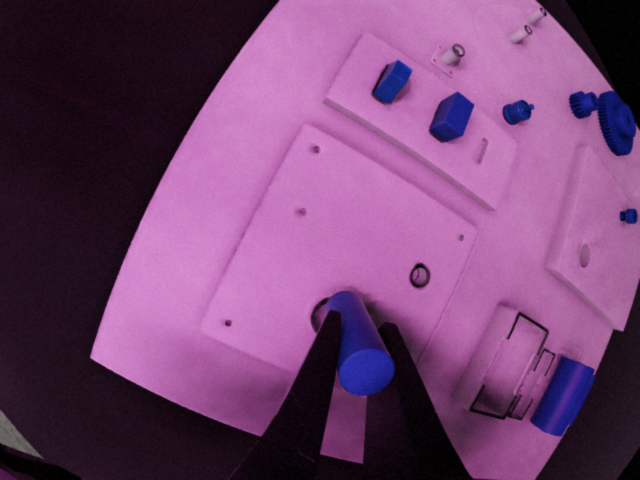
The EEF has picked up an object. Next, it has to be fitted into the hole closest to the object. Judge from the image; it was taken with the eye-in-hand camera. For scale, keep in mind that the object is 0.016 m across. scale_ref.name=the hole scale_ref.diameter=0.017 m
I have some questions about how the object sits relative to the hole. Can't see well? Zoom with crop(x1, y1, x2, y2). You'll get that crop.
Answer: crop(270, 210, 460, 400)
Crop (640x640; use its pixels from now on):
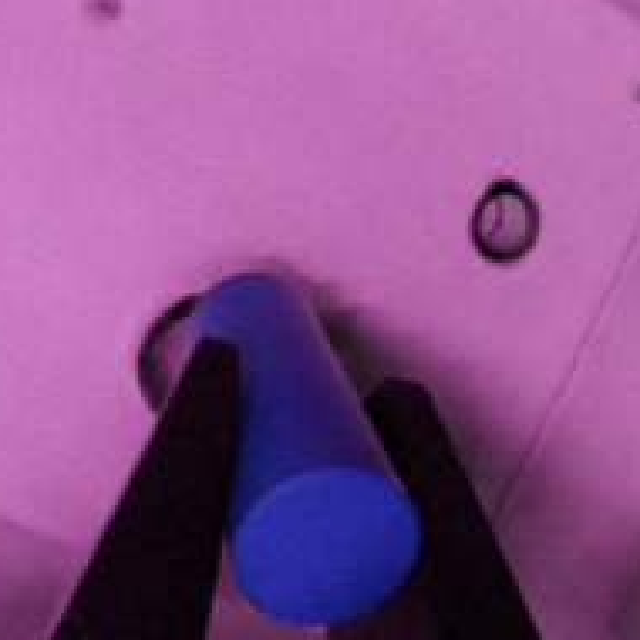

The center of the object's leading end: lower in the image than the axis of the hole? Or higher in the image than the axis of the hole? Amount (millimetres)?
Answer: higher, 10.2 mm

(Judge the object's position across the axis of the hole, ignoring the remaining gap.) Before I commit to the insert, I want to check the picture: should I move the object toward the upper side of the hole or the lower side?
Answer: Move it toward the lower side in the picture.

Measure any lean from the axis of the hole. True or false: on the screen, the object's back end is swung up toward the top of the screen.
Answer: False

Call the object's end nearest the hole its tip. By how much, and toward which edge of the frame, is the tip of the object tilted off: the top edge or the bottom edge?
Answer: 8° toward the top edge

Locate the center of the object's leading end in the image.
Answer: [250, 332]

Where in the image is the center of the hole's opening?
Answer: [212, 366]

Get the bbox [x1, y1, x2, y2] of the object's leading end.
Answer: [185, 271, 314, 390]

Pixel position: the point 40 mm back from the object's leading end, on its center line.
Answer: [308, 497]

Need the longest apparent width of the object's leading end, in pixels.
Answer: 130 px

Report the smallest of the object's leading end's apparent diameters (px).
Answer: 118 px

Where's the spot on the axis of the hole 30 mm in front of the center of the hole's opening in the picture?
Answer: [275, 435]

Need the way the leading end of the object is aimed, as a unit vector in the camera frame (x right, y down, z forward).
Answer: [-0.06, -0.18, 0.98]

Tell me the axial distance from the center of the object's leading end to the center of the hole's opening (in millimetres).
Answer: 20.2 mm

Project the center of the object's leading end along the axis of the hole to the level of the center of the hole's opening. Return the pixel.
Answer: [210, 297]
